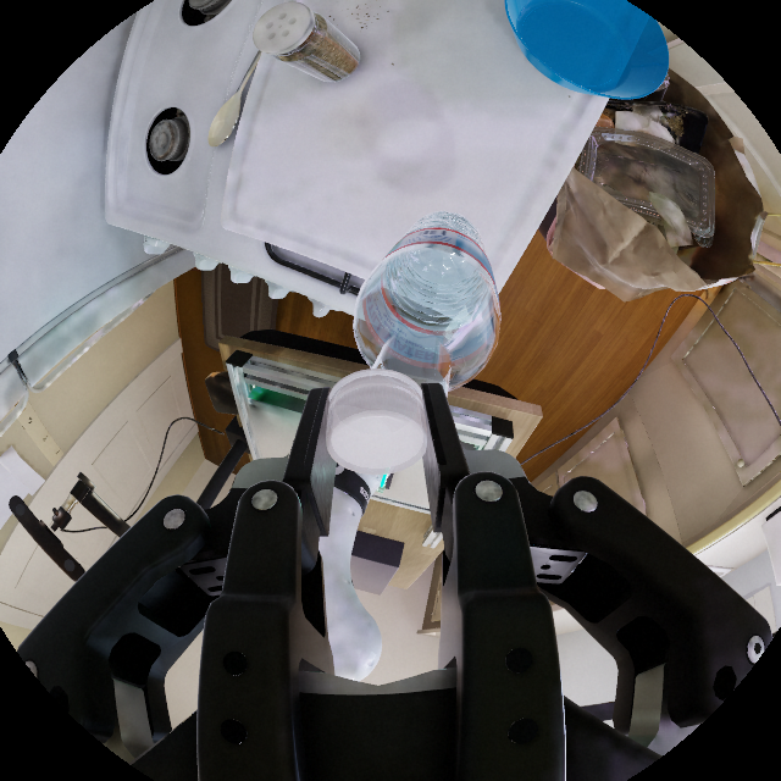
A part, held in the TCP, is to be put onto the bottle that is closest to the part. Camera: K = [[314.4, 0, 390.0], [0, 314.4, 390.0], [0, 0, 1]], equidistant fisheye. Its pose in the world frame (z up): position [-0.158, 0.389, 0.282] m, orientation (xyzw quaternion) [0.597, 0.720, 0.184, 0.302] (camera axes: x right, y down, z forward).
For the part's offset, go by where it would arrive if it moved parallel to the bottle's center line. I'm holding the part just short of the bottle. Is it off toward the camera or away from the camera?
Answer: It's off away from the camera.
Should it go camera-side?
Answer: Yes.
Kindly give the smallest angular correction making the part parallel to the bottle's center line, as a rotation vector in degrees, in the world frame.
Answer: [15, 0, 0]
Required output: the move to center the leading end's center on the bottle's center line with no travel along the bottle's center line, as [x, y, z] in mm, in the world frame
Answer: [-1.7, 7.4, 0.0]
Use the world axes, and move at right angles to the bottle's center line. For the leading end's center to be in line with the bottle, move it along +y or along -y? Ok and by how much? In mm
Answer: +y, 7.4 mm
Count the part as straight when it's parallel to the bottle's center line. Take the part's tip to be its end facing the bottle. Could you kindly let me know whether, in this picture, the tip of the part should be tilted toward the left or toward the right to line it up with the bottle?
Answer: The tip should be tilted toward the right.
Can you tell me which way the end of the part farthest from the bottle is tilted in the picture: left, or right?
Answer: Right
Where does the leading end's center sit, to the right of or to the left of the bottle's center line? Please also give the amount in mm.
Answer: Left, 7.1 mm
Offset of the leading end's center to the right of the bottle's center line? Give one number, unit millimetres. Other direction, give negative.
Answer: -7.1
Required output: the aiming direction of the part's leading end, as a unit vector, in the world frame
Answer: [0.00, -0.27, -0.96]
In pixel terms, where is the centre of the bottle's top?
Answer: (407, 390)
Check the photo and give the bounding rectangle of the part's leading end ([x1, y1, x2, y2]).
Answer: [327, 368, 425, 439]
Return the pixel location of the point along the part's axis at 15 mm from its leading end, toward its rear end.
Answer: (377, 448)
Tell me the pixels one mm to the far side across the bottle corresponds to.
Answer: 2.5
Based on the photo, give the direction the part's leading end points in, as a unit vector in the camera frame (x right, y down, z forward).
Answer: [-0.05, -0.66, 0.75]
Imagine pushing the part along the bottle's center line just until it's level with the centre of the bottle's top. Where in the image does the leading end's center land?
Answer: (383, 389)
